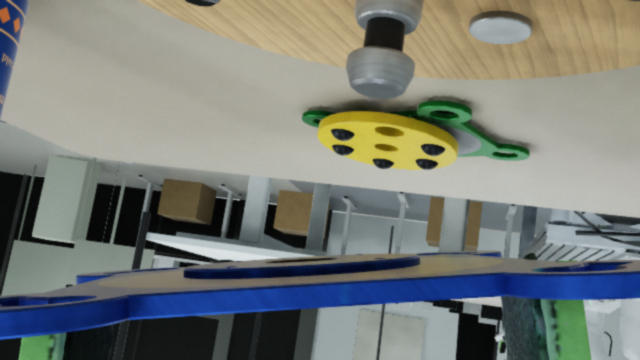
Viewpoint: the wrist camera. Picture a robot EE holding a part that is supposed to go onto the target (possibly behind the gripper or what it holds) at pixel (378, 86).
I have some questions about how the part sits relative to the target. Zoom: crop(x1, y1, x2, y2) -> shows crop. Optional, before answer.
crop(140, 0, 480, 340)
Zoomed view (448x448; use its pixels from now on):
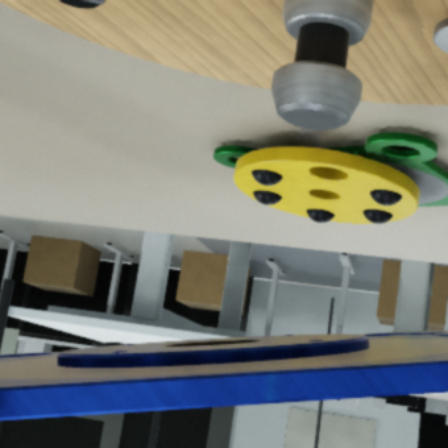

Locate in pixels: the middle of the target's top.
[314, 114]

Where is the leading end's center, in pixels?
[213, 341]

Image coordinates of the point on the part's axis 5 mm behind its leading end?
[215, 378]

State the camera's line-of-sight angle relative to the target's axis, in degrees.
71

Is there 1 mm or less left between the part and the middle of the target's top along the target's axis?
No

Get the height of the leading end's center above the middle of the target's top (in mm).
31.0

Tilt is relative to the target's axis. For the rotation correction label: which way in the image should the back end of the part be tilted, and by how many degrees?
Left, 12°

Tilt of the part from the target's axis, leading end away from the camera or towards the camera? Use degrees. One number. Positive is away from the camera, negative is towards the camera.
-6

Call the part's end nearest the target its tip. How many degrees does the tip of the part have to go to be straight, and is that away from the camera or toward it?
6°, away from the camera

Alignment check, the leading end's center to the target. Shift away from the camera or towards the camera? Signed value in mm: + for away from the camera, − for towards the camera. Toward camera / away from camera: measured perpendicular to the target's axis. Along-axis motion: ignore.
-9.4

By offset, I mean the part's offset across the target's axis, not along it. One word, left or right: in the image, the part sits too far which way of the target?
left
